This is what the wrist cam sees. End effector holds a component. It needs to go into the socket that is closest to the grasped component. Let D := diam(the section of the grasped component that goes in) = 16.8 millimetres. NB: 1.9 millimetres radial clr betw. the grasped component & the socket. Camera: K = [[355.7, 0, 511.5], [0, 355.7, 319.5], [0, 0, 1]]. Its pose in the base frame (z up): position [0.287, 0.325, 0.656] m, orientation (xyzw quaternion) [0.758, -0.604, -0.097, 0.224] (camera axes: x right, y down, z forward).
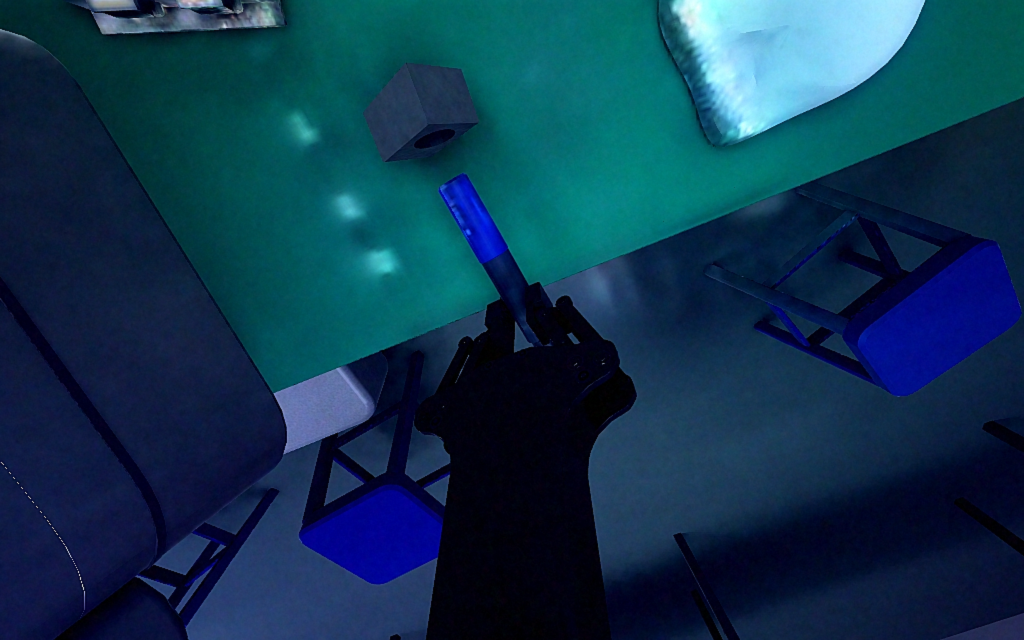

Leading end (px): (451, 180)
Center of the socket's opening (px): (434, 139)
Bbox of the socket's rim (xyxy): [414, 129, 455, 148]
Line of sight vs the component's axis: 86°
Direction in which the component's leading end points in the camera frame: [-0.49, -0.81, -0.33]
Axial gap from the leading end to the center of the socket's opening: 19.4 mm
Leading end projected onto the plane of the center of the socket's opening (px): (436, 140)
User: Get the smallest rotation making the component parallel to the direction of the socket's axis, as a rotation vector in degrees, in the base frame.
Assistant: [-6, 4, -10]
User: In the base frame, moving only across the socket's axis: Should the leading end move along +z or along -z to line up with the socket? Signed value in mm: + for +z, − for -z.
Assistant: +1.9
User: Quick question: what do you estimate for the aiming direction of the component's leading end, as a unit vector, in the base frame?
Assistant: [0.72, 0.68, -0.14]
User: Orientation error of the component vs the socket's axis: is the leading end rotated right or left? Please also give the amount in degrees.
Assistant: Left, 10°
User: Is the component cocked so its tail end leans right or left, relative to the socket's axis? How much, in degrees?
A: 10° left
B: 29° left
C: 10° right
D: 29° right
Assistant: C
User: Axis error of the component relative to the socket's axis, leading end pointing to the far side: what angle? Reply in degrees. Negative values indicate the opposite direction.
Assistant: -6
